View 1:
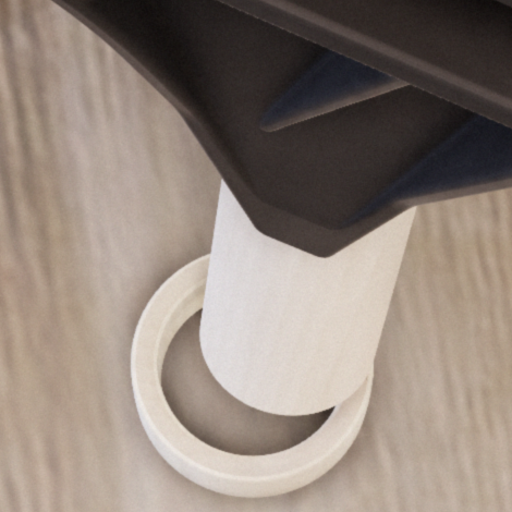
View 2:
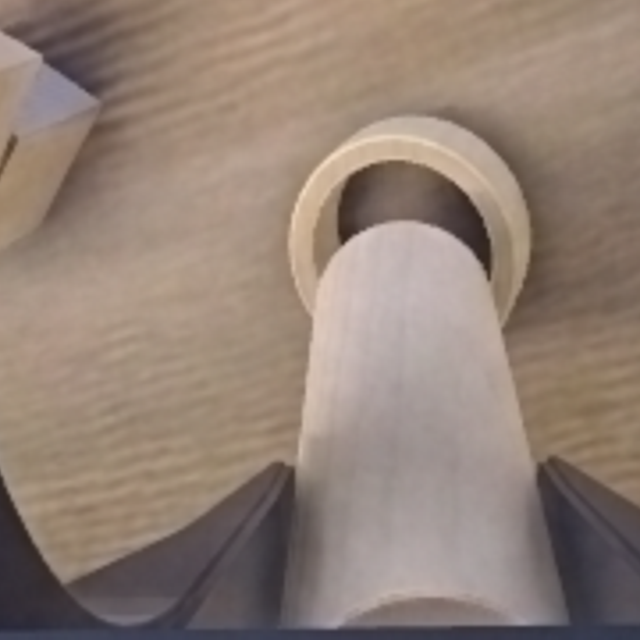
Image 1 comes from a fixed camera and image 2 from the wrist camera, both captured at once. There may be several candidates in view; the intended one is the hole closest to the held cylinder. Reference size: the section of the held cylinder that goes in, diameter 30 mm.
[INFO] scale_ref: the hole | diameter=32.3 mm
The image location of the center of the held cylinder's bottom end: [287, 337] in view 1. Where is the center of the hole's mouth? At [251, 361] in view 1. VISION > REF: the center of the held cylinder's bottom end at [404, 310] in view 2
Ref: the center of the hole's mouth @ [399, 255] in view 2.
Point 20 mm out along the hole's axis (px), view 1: [252, 332]
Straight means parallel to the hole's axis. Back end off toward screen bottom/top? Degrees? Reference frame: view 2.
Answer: Toward screen bottom, 2°
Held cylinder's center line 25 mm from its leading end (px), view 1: [304, 261]
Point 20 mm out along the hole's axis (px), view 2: [369, 298]
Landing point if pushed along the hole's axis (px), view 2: [417, 289]
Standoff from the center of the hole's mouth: 9.4 mm
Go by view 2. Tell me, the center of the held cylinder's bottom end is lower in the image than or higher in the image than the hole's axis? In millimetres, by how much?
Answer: Lower, 5.6 mm
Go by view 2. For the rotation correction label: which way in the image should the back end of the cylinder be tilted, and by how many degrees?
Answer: Left, 15°
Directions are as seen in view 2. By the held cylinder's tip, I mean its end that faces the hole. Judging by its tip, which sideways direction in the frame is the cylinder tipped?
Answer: Left
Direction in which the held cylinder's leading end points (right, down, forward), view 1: [-0.05, 0.48, 0.88]
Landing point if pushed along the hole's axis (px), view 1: [286, 351]
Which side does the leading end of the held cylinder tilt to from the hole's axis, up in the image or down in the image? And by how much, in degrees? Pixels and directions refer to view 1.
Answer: Down, 15 deg
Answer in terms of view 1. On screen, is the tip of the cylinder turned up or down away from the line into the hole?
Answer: down
